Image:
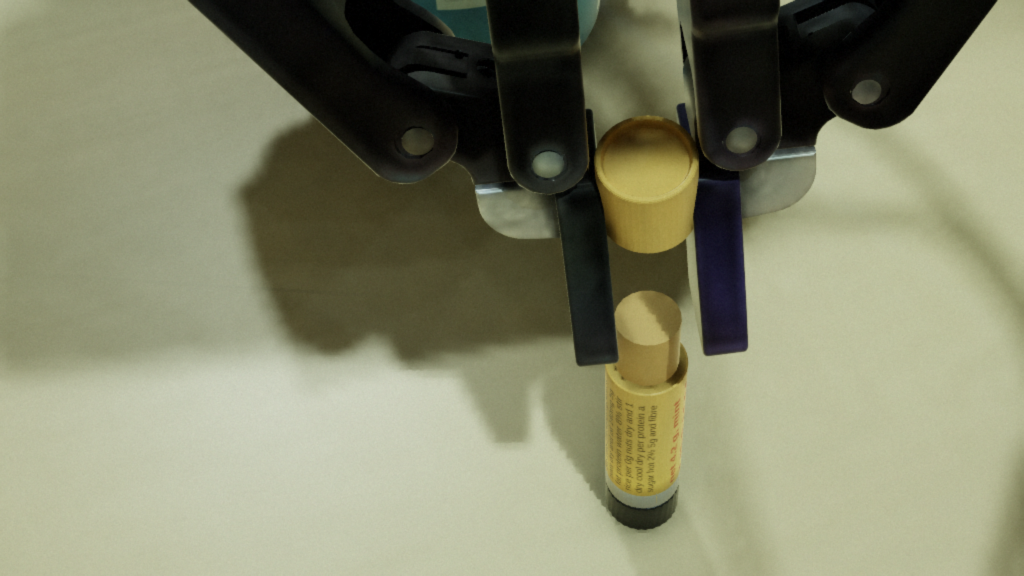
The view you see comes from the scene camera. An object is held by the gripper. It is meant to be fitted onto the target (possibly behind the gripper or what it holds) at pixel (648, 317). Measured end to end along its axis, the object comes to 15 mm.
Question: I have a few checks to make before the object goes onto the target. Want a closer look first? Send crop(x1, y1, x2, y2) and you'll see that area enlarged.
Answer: crop(510, 110, 850, 450)
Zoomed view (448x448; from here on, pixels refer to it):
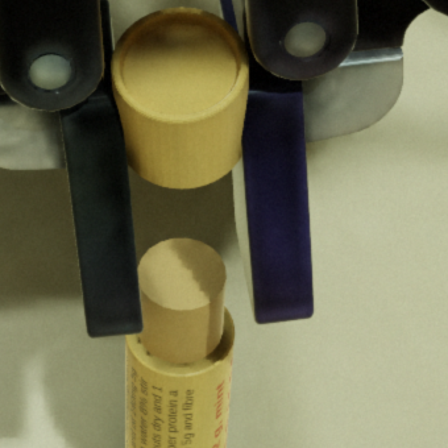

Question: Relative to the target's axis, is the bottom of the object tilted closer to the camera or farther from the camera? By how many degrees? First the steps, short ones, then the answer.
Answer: If it were straight, the object would be seen about 39° from end-on
It's seen about 31° from end-on
Its back end leans 39 - 31 = 8° closer to the camera, so its bottom points farther from the camera
So: Farther, 8 degrees

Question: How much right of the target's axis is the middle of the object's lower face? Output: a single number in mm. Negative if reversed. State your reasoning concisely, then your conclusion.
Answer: Bottom at (182, 133), target at (181, 273)
Gap along the axis ≈ 32.0 mm
Pushed straight on, it lands at (177, 288)
Its miss has a component of 3.9 px left
Scale that way ≈ 7.69 px/mm
Offset = 3.9 / 7.69 = 0.5 mm
So: -0.5

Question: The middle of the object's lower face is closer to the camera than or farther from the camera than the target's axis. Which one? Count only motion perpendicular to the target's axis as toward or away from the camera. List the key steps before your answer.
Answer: Bottom at (182, 133), target at (181, 273)
Gap along the axis ≈ 32.0 mm
Pushed straight on, it lands at (177, 288)
Its miss has a component of 15.0 px closer to the camera
Scale that way ≈ 6.28 px/mm
Offset = 15.0 / 6.28 = 2.4 mm
So: Closer

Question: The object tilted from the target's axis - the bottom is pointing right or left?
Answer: Right

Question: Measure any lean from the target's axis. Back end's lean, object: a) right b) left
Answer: b

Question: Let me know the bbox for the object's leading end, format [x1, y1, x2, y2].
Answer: [117, 79, 247, 190]

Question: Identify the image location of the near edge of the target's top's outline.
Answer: (180, 310)

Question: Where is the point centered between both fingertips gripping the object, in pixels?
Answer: (192, 276)

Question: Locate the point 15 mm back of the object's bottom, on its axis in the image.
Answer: (179, 63)

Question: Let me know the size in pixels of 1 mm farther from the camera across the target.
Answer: 6.3

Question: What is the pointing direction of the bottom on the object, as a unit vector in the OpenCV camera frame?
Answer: [0.10, 0.47, 0.87]

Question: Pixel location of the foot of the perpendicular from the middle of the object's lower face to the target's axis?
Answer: (187, 118)

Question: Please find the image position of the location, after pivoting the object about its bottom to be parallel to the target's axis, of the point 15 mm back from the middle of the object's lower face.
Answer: (185, 49)
